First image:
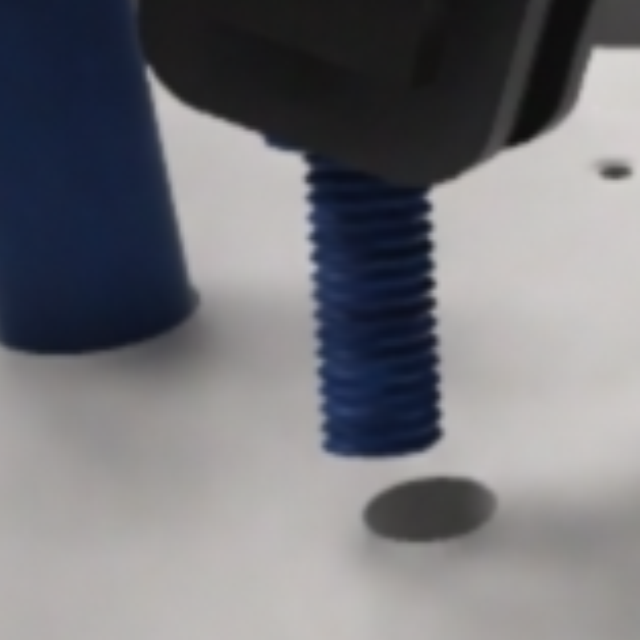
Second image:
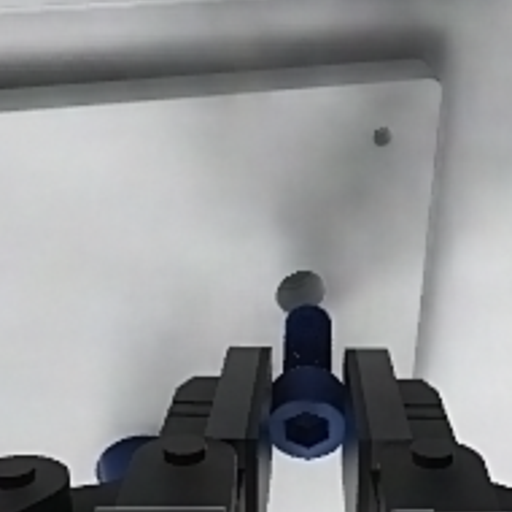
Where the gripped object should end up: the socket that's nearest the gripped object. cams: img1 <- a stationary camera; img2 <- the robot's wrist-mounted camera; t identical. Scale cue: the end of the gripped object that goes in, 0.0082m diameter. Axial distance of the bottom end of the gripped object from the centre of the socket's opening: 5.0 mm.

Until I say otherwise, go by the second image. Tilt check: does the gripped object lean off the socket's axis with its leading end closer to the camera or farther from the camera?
farther

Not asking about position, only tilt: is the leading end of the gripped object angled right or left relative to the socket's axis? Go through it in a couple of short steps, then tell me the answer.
Leading end at (307, 321)
20 mm back along its center line: (307, 395)
If it were straight, that would be at (334, 395)
The difference has a component of 25.7 px left
At about 6.15 px/mm, that's 25.7 / 6.15 = 4.2 mm
Its back end leans asin(4.2 / 20) = 12° that way, so its leading end points right
So: right

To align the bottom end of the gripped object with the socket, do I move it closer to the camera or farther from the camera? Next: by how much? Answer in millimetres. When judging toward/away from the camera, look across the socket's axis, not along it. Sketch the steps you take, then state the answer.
The second image: leading end at (307, 321), socket at (301, 293)
The first image: leading end at (383, 443), socket at (430, 507)
Let g be the gap along the axis, d the offset away from the second image's camera, and s the offset to the right in the second image
s ≈ -0.6 mm
In the second image it looks 5.2 mm out along the axis: 0.61 g + 0.79 d = 5.2
In the first image it looks 4.8 mm out along the axis: 0.88 g + 0.02 d - 0.48 s = 4.8
Solving: g = 5.1 mm, d = 2.7 mm
So: closer, 2.7 mm

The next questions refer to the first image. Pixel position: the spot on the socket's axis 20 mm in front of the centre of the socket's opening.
(392, 239)

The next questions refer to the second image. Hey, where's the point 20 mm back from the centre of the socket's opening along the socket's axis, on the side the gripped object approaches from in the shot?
(327, 363)

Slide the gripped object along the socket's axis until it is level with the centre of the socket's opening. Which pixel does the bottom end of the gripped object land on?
(301, 305)

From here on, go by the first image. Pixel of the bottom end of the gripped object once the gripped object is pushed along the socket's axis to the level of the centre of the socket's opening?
(392, 507)
